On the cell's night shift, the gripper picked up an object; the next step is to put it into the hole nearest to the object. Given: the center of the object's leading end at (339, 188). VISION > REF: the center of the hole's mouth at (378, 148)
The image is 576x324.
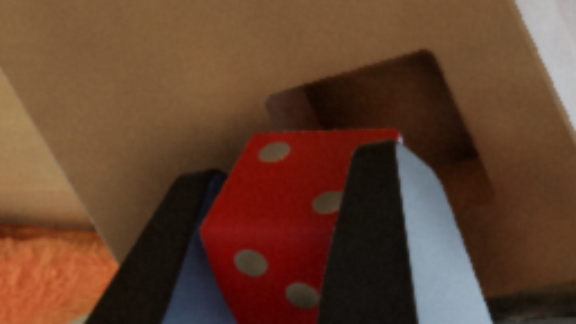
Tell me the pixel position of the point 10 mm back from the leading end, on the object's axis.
(310, 257)
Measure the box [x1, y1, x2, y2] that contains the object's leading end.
[246, 124, 433, 246]
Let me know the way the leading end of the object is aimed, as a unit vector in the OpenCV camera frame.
[0.30, -0.47, 0.83]
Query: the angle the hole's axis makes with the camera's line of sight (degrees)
36.7
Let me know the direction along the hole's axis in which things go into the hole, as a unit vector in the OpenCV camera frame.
[0.27, -0.42, 0.87]
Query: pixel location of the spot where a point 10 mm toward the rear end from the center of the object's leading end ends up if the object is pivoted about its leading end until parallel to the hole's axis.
(313, 252)
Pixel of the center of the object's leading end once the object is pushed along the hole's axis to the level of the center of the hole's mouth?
(345, 173)
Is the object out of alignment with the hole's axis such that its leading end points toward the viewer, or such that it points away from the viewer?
toward
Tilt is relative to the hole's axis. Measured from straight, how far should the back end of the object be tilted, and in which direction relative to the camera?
3.8°, toward the camera
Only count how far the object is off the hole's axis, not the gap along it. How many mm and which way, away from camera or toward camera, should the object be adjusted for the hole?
4.4 mm toward the camera.
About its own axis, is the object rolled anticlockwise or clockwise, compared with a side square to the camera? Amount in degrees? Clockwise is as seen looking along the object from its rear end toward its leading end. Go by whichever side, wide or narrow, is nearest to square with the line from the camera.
31.9° anticlockwise
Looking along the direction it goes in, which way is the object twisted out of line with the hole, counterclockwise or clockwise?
It's twisted 12.6° clockwise out of line.
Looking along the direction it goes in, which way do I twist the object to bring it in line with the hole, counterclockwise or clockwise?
Twist it 12.6° counterclockwise.
